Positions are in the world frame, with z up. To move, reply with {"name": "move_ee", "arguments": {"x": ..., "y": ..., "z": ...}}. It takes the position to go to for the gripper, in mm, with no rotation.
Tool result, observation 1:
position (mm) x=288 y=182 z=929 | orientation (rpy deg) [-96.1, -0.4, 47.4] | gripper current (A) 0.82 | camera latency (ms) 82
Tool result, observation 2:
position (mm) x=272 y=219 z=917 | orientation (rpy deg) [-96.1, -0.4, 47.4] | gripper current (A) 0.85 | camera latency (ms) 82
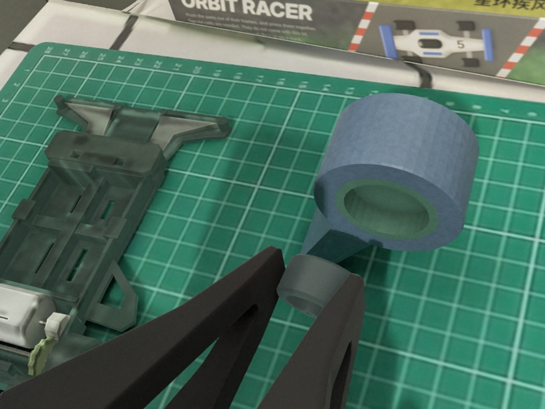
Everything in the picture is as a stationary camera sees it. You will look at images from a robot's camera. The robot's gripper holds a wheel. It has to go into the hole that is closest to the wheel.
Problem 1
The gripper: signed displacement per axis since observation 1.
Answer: x=-16 y=37 z=-12

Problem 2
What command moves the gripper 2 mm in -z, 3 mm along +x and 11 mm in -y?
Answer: {"name": "move_ee", "arguments": {"x": 275, "y": 208, "z": 915}}
